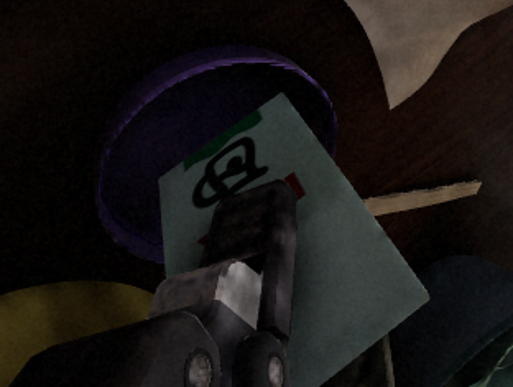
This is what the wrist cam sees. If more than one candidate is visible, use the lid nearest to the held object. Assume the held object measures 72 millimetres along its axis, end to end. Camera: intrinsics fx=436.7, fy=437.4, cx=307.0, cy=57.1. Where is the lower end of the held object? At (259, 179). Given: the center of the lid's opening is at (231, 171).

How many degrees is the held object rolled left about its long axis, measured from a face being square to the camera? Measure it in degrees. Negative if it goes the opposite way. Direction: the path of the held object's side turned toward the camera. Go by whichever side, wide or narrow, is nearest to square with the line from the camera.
13.4

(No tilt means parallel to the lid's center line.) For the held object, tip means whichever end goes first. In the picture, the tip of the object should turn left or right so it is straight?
left

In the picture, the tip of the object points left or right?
right

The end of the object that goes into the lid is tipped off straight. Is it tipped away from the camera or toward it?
away

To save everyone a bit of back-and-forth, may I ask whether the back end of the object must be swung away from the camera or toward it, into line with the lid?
Away
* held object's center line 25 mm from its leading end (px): (278, 224)
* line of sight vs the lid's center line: 43.6°
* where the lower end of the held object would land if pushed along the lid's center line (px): (249, 162)
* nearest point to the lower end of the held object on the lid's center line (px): (240, 188)
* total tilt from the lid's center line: 9.9°
